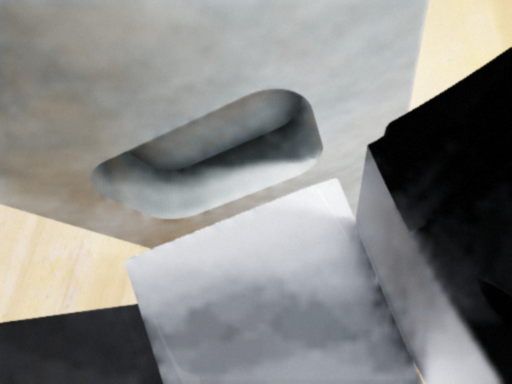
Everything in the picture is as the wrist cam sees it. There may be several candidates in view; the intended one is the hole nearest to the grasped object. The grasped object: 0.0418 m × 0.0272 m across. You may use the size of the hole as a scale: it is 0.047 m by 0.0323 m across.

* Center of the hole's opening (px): (215, 170)
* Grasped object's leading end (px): (236, 219)
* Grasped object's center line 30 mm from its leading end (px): (291, 368)
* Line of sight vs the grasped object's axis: 87.4°
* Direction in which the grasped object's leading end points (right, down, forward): [-0.36, -0.93, 0.11]
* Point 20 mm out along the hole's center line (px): (232, 258)
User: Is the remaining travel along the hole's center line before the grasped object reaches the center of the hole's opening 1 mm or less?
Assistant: No
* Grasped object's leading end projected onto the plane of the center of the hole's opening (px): (225, 168)
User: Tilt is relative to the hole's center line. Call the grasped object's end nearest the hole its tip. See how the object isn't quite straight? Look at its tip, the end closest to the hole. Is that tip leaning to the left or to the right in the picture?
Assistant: Left
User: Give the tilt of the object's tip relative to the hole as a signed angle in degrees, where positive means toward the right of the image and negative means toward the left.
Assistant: -8.8°
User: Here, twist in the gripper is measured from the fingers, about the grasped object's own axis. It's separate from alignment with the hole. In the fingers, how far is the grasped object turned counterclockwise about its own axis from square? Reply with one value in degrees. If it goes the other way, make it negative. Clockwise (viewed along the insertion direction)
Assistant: 0.2
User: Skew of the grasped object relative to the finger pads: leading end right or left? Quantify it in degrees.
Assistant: Left, 0.1°
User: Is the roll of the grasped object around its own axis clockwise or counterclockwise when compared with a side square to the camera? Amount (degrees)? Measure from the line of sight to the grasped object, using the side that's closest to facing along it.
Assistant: Counterclockwise, 18.4°
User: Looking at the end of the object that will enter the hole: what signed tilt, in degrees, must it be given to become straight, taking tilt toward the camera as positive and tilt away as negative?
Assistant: -19.7°
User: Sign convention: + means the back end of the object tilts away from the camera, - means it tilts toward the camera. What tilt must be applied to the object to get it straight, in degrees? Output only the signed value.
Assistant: -19.7
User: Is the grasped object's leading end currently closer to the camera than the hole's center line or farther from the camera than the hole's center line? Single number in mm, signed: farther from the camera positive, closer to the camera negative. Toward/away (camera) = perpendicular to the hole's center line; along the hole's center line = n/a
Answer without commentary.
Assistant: -0.2
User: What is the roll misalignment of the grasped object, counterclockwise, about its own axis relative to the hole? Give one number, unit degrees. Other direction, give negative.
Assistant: 0.6
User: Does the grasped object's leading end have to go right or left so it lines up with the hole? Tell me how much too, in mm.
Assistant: Left, 2.2 mm
